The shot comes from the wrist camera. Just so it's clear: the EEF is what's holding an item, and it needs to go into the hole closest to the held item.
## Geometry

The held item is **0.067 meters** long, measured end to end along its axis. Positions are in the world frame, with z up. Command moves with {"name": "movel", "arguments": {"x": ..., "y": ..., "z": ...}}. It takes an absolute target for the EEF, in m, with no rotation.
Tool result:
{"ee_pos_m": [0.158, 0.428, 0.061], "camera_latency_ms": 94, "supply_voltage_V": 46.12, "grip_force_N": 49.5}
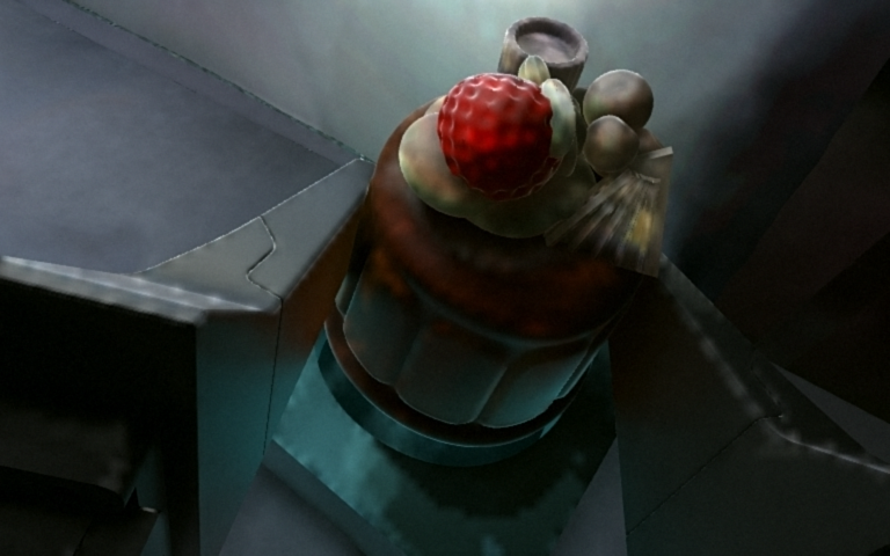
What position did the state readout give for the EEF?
[0.158, 0.428, 0.061]
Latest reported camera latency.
94 ms
